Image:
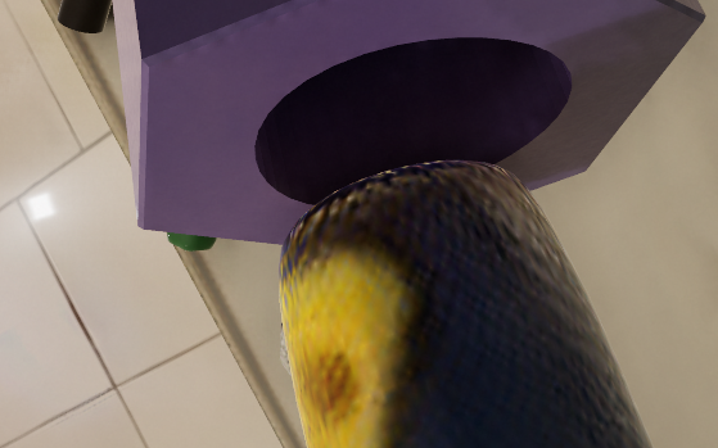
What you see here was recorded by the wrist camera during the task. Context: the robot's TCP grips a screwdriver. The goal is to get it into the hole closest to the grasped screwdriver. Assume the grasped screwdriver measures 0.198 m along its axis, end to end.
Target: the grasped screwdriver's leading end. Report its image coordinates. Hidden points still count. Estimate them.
(386, 193)
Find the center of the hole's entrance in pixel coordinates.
(412, 130)
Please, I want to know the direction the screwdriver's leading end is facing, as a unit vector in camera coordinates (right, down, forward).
[-0.31, -0.84, 0.44]
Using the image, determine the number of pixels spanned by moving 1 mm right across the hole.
9.9
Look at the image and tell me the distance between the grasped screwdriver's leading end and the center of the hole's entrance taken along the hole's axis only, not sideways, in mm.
2.7
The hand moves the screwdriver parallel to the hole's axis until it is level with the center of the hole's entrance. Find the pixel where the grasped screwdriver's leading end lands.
(380, 171)
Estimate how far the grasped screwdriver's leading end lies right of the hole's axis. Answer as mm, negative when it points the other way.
-4.3
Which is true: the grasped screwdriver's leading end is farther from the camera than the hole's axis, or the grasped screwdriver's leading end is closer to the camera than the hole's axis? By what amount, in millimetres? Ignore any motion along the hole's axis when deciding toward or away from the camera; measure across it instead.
7.3 mm farther
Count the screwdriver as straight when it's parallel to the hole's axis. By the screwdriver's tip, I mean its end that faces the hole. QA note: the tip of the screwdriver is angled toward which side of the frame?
Left
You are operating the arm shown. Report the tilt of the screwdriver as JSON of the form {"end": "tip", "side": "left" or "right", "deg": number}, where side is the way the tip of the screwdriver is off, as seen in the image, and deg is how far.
{"end": "tip", "side": "left", "deg": 3.5}
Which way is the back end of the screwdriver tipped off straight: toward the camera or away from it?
The back end is tipped away from the camera.
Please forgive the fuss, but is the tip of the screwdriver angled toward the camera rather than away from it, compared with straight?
Yes
